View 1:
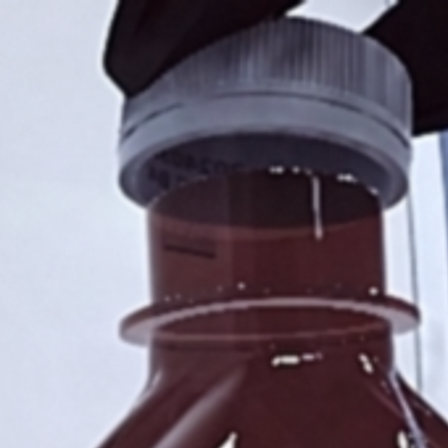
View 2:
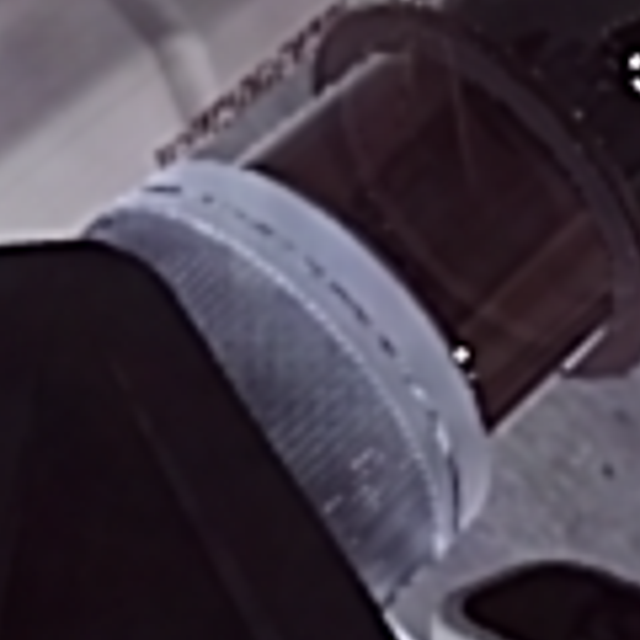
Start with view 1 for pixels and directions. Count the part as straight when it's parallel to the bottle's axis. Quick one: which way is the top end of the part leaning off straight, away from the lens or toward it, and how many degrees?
Away from the lens, 1.7°

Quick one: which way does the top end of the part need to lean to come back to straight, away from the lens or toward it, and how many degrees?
Toward the lens, 1.7°

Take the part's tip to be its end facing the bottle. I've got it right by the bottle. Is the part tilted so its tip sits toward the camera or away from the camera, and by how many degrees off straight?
Tip toward the camera, 1.7°

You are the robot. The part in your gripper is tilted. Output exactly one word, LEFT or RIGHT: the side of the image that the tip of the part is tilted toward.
LEFT

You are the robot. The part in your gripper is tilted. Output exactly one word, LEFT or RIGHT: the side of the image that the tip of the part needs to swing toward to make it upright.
RIGHT
